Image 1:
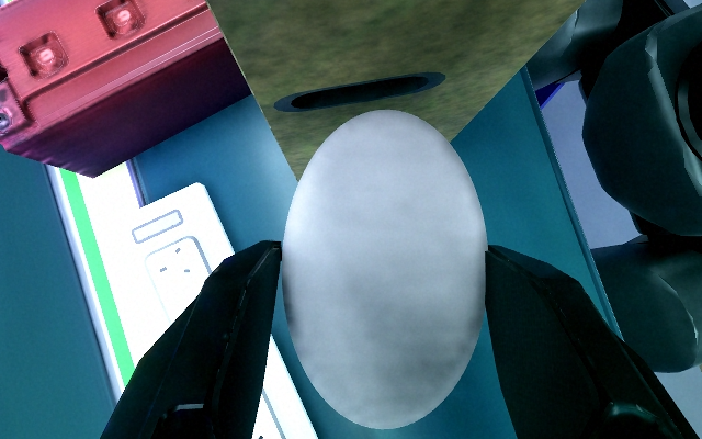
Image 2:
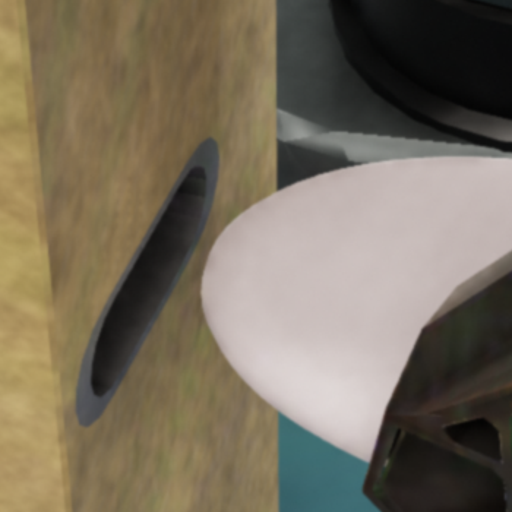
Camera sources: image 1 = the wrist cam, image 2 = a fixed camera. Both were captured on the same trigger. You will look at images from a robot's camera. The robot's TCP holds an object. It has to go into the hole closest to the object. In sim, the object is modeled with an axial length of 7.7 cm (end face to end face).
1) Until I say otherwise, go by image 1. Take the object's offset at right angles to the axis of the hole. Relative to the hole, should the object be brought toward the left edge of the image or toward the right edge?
It should be brought toward the left edge.
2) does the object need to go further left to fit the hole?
yes
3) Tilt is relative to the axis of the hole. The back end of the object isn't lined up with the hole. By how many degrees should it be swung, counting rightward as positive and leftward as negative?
+11.1°
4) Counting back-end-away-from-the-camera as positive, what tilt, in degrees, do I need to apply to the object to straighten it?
6.8 degrees
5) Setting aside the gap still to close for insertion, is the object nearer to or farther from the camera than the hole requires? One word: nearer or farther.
nearer
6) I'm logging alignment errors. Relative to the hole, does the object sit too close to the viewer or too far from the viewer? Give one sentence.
It sits too close to the viewer.
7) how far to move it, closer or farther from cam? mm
farther, 2 mm
